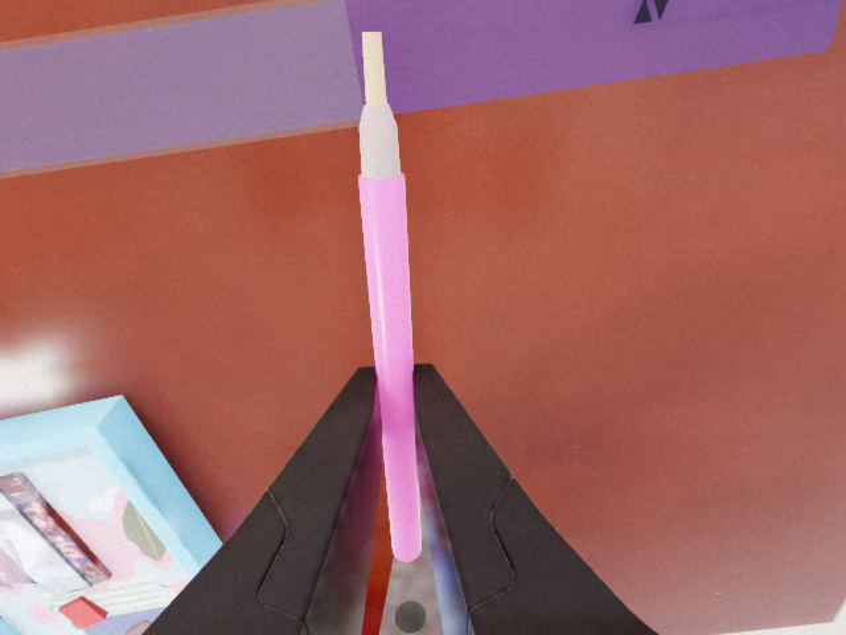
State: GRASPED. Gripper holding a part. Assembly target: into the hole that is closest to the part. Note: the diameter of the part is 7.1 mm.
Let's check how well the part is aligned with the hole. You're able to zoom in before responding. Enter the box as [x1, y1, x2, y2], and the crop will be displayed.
[270, 385, 520, 635]
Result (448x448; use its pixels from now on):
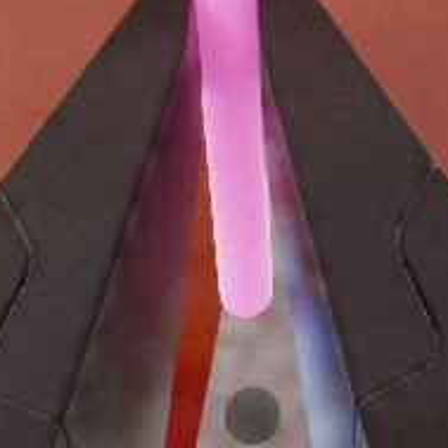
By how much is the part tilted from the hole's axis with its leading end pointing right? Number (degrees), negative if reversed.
1
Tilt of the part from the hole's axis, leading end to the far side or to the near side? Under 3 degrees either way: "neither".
neither
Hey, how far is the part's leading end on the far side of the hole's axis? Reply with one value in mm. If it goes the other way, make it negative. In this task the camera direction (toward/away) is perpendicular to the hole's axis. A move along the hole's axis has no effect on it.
2.6
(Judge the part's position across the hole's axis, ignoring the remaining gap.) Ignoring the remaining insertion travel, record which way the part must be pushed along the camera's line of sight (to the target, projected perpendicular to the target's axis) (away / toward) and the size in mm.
Toward, 2.6 mm
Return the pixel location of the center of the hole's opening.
(252, 415)
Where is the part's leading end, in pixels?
(246, 292)
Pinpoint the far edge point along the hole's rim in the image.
(251, 386)
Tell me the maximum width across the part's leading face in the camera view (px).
53
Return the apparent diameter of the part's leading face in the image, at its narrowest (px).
47
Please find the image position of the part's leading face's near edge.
(247, 316)
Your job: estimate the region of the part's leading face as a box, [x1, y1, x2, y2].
[219, 269, 272, 316]
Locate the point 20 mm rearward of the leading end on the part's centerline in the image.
(239, 188)
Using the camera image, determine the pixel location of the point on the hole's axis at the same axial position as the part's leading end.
(247, 310)
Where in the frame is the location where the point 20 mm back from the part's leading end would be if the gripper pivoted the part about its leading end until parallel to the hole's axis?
(241, 190)
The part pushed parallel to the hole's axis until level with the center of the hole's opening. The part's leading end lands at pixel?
(251, 397)
